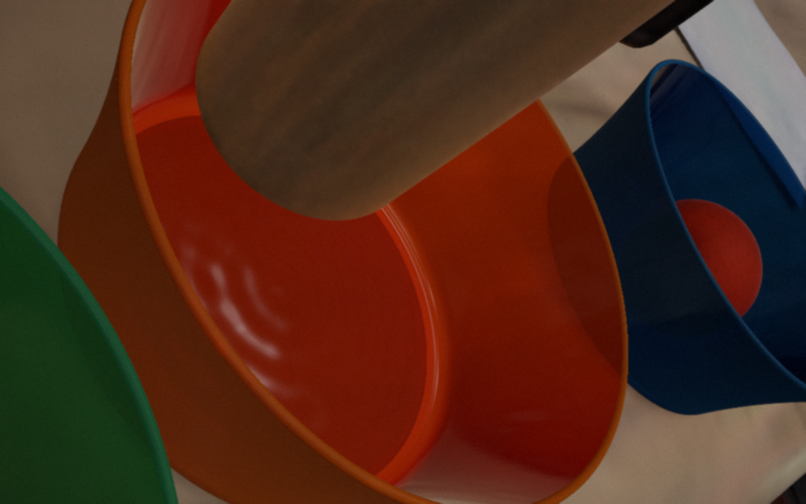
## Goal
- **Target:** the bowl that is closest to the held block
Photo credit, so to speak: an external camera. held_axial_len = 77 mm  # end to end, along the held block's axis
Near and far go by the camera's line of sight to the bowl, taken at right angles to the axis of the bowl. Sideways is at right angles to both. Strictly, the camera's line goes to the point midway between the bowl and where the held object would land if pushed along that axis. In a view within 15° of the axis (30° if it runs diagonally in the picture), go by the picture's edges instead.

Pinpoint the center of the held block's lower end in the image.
(309, 110)
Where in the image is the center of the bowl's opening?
(426, 190)
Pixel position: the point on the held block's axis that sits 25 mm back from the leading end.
(393, 22)
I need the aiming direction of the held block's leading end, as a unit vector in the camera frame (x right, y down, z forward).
[-0.54, 0.35, 0.77]
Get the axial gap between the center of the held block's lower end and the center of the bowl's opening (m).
0.0069 m
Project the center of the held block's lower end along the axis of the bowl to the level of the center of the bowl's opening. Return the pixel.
(284, 132)
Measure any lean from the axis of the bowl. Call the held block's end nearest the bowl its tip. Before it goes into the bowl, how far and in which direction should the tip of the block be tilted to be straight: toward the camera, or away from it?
12° toward the camera
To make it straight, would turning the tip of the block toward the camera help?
Yes
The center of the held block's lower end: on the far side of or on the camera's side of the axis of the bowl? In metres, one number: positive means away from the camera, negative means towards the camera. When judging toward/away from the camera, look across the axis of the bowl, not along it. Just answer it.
-0.0222
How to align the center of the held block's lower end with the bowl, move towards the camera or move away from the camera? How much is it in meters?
Away, 0.0222 m
